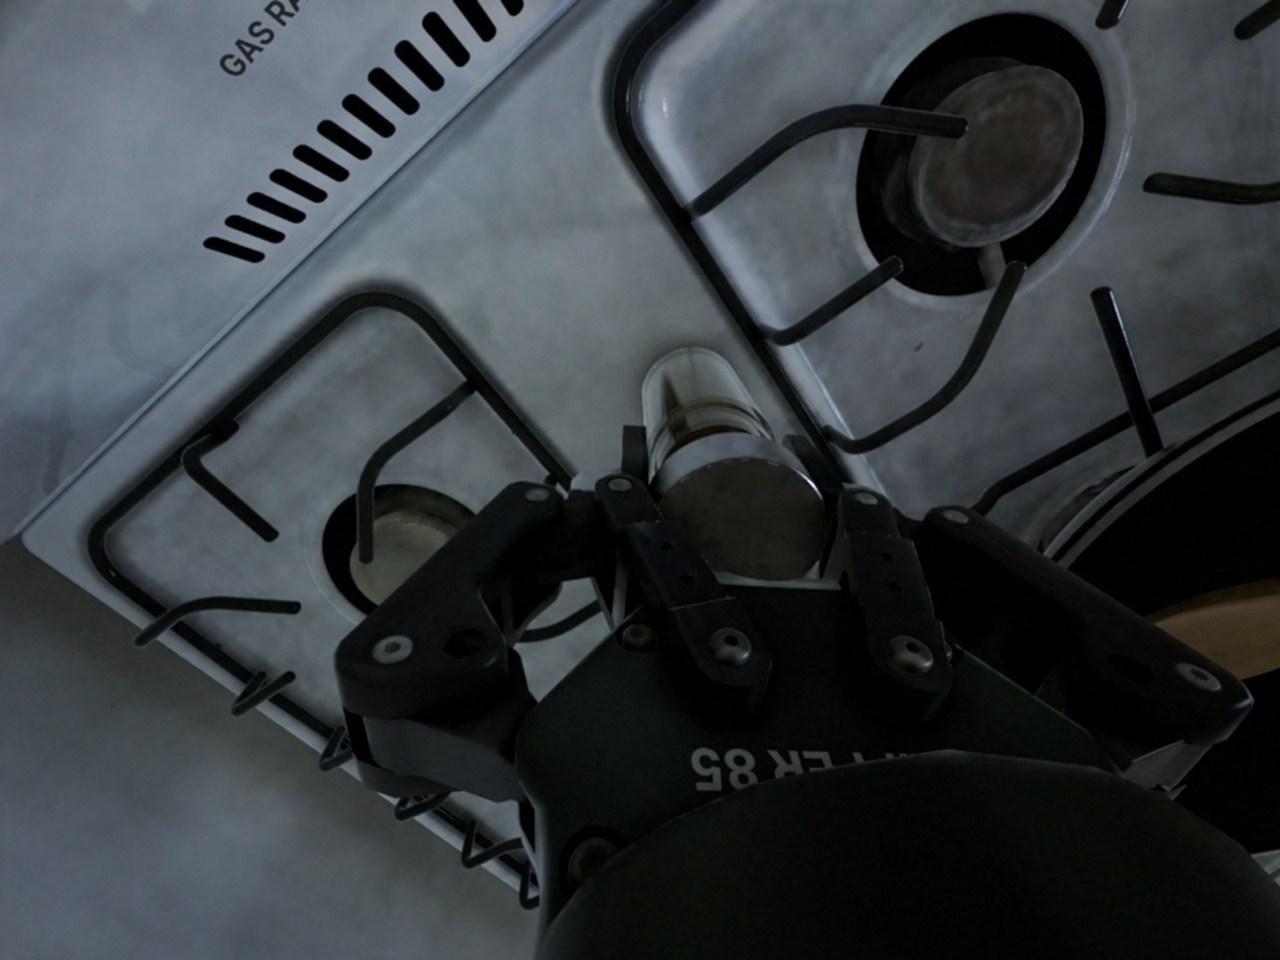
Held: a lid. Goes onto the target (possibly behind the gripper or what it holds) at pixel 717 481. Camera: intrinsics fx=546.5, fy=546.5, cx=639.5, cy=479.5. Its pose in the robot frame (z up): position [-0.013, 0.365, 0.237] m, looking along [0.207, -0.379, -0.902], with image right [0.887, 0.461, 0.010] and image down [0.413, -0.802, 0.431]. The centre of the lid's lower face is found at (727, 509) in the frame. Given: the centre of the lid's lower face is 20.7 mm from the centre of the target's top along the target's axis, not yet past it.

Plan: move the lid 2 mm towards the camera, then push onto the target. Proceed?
Not yet. That move goes the wrong way. Swing the lid's rear end 3° towards the camera, pivoting on its leading end. Move the lid 2 mm away from the camera. Then guide it straight on.
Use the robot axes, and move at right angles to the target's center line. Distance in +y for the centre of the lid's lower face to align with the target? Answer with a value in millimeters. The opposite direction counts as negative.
-1
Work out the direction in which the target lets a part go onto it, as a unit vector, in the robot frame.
[0.00, 0.00, -1.00]
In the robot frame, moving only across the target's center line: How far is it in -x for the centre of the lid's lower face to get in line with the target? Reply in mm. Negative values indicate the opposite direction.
-1
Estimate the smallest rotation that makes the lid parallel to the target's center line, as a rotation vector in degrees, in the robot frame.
[-2, -2, 0]
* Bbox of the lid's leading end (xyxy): [642, 431, 811, 576]
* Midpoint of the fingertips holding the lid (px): (710, 455)
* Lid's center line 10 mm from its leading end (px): (733, 530)
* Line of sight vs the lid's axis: 33°
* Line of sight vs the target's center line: 27°
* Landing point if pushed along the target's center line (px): (716, 476)
